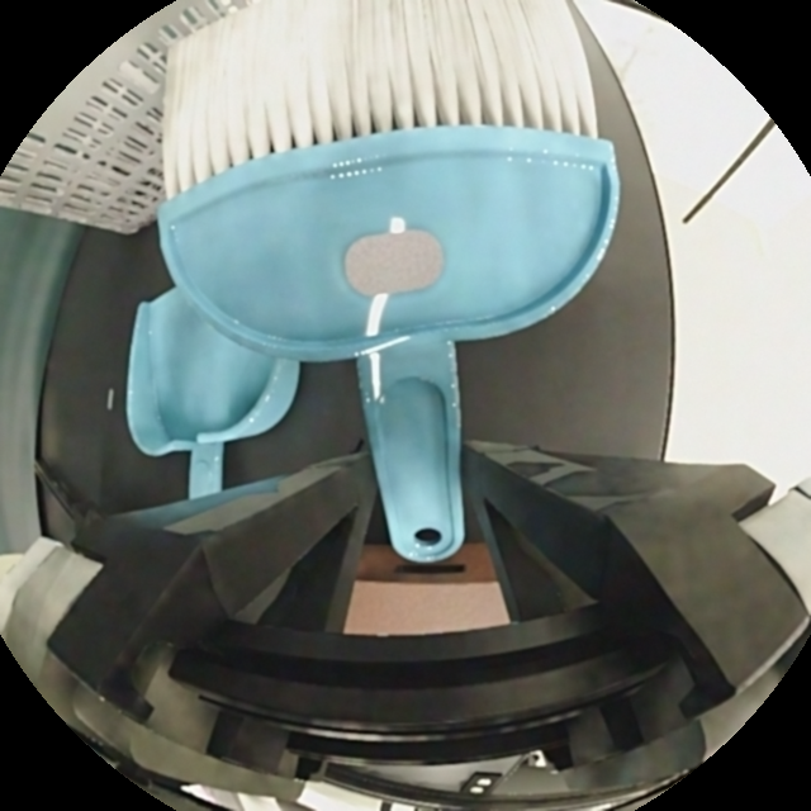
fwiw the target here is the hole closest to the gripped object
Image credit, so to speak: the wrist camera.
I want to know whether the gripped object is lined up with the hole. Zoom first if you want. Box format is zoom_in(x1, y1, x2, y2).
zoom_in(230, 360, 570, 700)
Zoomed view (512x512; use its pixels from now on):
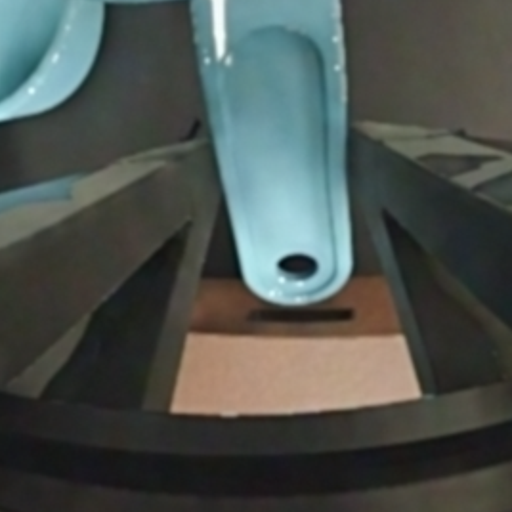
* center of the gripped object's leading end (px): x=299, y=295
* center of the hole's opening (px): x=300, y=315
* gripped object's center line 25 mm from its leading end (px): x=293, y=231
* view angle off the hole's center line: 64°
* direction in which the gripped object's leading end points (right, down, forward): [0.10, 0.90, 0.43]
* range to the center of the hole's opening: 13.8 cm
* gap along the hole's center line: 7.0 mm
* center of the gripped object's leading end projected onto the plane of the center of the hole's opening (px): x=300, y=318
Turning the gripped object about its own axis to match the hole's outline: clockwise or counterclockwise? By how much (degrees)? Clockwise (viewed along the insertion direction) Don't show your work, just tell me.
9° clockwise
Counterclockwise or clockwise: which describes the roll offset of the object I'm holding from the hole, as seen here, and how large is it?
Counterclockwise, 9°.
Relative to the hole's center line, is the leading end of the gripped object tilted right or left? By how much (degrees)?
1° right
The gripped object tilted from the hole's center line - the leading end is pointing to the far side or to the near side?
far side
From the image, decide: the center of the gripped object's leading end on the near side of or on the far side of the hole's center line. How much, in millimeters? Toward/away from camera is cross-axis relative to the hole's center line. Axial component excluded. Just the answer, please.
1.7 mm to the near side
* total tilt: 29°
